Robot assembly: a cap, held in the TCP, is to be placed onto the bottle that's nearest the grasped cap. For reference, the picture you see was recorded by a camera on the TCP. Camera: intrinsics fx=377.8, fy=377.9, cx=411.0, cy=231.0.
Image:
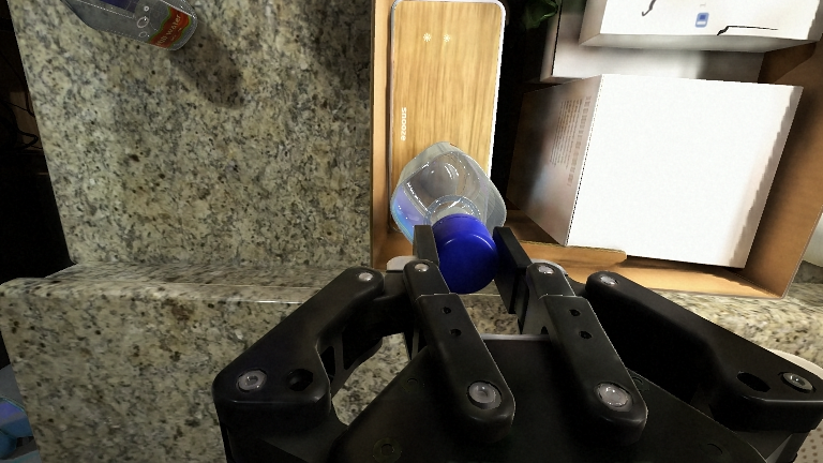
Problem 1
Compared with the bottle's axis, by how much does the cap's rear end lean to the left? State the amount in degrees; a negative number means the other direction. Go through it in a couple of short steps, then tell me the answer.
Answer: Leading end at (457, 243)
20 mm back along its center line: (464, 264)
If it were straight, that would be at (461, 259)
The difference has a component of 1.2 px to the right
At about 2.42 px/mm, that's 1.2 / 2.42 = 0.5 mm
Its rear end leans asin(0.5 / 20) = 1° that way, so its leading end points to the left
Final answer: -1

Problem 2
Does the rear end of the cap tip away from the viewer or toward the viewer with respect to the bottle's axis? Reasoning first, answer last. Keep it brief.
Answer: If it were straight, the cap would be seen about 19° from end-on
It's seen about 27° from end-on
Its rear end leans 27 - 19 = 8° away from the viewer, so its leading end points toward the viewer
Final answer: away

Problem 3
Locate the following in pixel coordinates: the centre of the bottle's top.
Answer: (455, 234)

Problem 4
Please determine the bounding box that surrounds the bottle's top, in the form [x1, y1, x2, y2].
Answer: [430, 210, 481, 258]

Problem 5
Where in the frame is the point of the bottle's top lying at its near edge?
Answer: (448, 211)

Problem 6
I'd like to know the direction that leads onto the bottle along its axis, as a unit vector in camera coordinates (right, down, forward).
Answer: [0.02, -0.28, 0.96]

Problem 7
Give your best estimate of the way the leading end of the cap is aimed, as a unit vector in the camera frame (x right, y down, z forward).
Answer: [-0.04, -0.40, 0.91]

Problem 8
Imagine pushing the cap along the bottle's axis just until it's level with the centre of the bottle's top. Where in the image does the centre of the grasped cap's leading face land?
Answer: (454, 234)
